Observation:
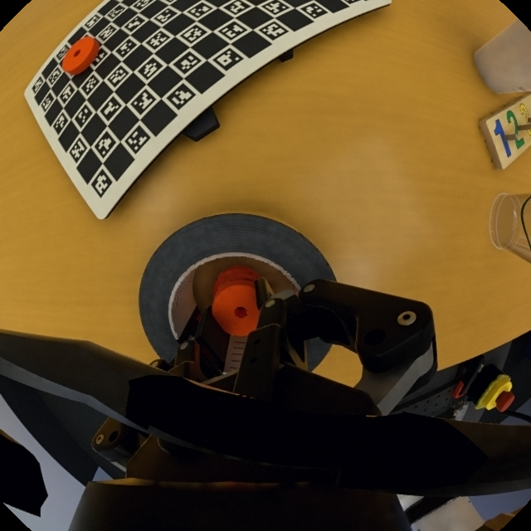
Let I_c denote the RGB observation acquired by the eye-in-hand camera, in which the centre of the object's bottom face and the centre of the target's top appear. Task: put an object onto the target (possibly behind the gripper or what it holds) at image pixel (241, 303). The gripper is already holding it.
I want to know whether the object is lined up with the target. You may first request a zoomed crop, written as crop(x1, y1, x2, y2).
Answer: crop(190, 250, 290, 350)
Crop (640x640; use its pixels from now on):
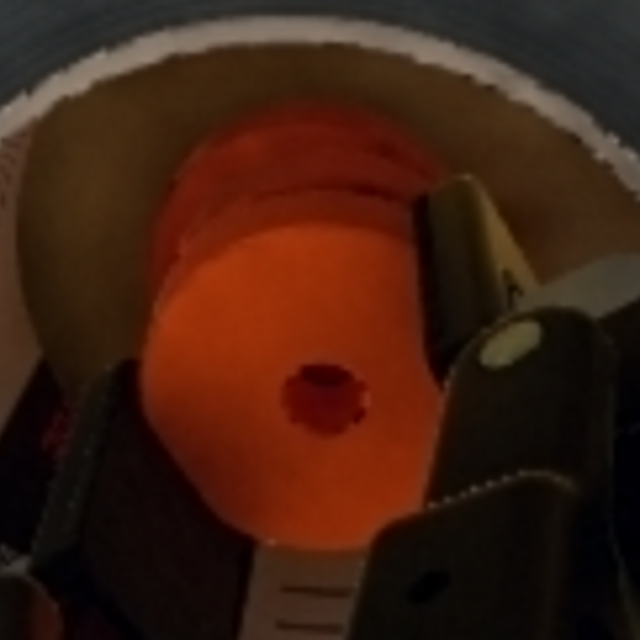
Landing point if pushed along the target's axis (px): [327, 342]
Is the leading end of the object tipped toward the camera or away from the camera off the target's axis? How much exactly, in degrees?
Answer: Toward, 1°
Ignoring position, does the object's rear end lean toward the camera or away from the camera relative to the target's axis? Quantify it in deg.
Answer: Away, 1°
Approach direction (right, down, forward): [-0.03, -0.27, 0.96]
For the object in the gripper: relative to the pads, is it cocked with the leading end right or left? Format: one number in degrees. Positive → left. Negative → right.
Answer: 0
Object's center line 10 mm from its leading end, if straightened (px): [319, 396]
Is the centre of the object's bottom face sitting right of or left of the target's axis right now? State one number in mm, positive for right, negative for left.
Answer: 0
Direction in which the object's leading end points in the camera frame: [-0.08, -0.30, 0.95]
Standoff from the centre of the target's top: 3 mm
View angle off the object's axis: 27°
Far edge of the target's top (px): [305, 492]
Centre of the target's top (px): [328, 342]
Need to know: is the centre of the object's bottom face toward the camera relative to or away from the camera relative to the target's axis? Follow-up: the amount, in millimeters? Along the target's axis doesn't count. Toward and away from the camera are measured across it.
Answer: 0 mm
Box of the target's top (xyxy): [157, 180, 500, 491]
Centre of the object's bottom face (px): [326, 352]
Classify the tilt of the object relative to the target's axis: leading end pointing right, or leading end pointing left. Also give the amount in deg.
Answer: Left, 3°
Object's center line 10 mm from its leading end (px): [324, 399]
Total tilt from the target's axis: 4°
